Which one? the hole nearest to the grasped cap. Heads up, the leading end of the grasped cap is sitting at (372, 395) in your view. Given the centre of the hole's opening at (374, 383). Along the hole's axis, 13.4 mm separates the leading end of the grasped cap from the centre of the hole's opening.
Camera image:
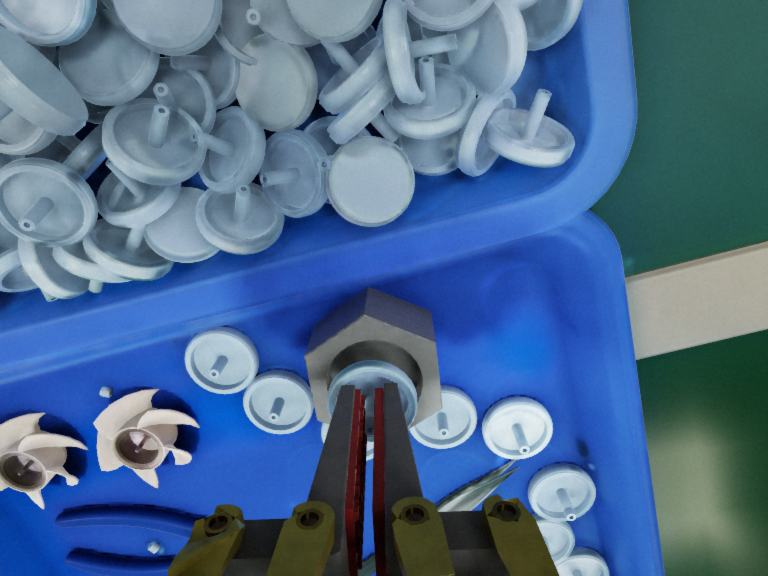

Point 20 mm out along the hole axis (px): (372, 413)
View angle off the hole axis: 31°
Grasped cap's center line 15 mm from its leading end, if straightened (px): (370, 420)
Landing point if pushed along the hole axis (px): (374, 377)
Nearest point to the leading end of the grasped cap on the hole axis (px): (373, 402)
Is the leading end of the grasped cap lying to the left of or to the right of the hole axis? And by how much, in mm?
Left, 0.3 mm
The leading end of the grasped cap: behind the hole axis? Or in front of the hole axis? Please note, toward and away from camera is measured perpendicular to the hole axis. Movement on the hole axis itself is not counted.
In front
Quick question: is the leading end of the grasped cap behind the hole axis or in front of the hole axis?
In front
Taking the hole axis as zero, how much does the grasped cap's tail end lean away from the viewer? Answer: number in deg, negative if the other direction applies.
3
